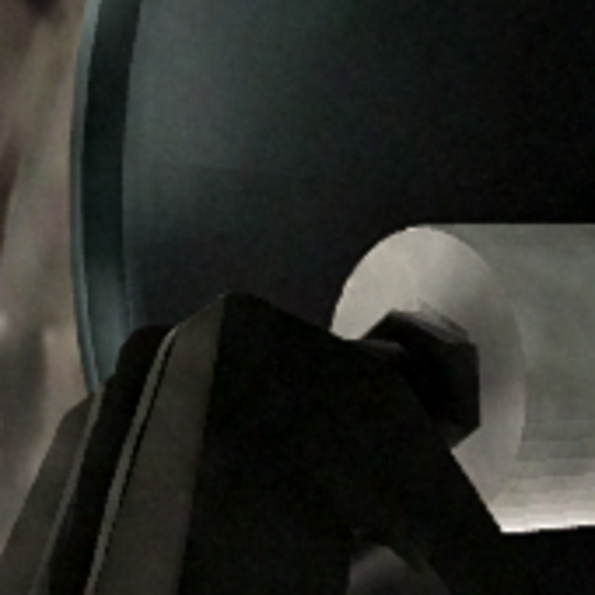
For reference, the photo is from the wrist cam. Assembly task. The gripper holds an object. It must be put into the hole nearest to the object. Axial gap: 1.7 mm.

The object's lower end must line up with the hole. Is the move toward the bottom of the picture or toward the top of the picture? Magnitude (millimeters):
Up, 0.6 mm
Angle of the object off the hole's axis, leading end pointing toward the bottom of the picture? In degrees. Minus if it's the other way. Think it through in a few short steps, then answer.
Leading end at (431, 390)
20 mm back along its center line: (196, 381)
If it were straight, that would be at (148, 405)
The difference has a component of 21.4 px toward the top of the picture
At about 18.62 px/mm, that's 21.4 / 18.62 = 1.1 mm
Its tail end leans asin(1.1 / 20) = 3° that way, so its leading end points toward the bottom of the picture
So: +3
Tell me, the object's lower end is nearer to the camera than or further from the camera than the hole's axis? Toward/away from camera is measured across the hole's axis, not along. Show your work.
Leading end at (431, 390), hole at (421, 382)
Gap along the axis ≈ 1.7 mm
Pushed straight in, it lands at (452, 389)
Its miss has a component of 30.7 px nearer to the camera
Scale that way ≈ 11.03 px/mm
Offset = 30.7 / 11.03 = 2.8 mm
So: Nearer
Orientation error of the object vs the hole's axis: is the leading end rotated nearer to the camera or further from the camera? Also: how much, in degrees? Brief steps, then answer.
Leading end at (431, 390)
20 mm back along its center line: (196, 381)
If it were straight, that would be at (148, 405)
The difference has a component of 42.3 px nearer to the camera
At about 10.58 px/mm, that's 42.3 / 10.58 = 4.0 mm
Its tail end leans asin(4.0 / 20) = 12° that way, so its leading end points further from the camera
So: Further, 12°
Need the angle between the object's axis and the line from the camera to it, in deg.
38°
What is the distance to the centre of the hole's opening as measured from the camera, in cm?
15.7 cm
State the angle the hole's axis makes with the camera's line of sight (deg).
50°
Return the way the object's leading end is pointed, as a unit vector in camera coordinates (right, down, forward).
[0.72, 0.04, 0.70]
